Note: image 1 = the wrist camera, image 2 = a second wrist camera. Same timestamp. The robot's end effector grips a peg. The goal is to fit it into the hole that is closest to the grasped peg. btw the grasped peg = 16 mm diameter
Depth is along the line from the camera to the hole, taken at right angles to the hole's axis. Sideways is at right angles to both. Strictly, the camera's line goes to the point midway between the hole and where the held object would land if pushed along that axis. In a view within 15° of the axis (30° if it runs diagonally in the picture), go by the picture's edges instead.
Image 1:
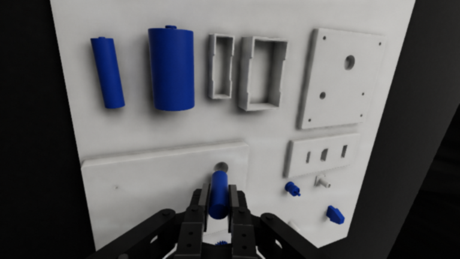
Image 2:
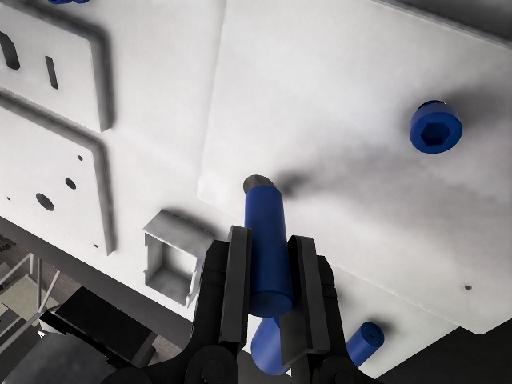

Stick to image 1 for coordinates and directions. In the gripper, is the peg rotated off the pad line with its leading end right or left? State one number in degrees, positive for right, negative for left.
-1
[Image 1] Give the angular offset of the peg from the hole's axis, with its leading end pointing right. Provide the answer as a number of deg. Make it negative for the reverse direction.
19
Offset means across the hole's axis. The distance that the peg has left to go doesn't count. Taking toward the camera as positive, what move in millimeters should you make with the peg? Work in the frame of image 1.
0.9 mm
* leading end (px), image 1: (219, 177)
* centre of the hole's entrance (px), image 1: (220, 169)
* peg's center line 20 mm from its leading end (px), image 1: (219, 189)
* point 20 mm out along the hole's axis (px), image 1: (228, 179)
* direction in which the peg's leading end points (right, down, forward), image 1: [-0.03, -0.36, 0.93]
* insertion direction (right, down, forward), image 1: [-0.40, -0.32, 0.86]
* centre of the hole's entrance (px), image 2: (260, 190)
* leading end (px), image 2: (263, 198)
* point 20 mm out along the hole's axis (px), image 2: (242, 217)
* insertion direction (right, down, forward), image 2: [0.37, -0.55, 0.74]
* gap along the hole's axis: 8.0 mm
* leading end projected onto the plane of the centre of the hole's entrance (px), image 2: (270, 188)
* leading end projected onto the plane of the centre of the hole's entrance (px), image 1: (216, 173)
